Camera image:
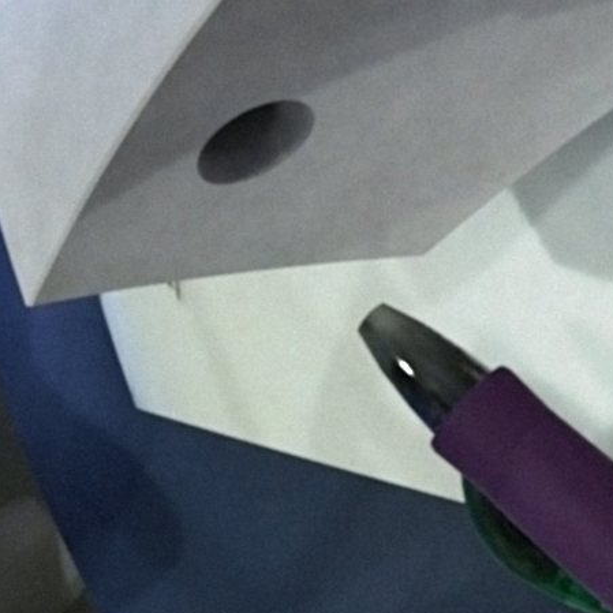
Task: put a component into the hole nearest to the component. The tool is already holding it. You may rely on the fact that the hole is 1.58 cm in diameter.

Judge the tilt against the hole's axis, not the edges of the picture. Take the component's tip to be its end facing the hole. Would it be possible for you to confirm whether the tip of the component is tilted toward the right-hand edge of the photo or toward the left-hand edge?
It is tilted toward the left-hand edge.
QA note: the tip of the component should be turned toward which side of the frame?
Right
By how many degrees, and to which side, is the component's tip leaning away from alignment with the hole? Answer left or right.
17 degrees, left
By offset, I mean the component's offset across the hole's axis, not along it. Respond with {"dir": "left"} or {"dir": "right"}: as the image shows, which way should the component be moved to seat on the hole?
{"dir": "left"}
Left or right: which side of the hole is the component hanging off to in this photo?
right
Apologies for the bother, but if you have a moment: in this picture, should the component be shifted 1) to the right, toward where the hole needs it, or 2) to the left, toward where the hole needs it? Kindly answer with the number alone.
2
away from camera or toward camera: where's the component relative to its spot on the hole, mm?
toward camera, 5 mm
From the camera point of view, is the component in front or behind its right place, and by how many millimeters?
In front, 5 mm
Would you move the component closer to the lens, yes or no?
No
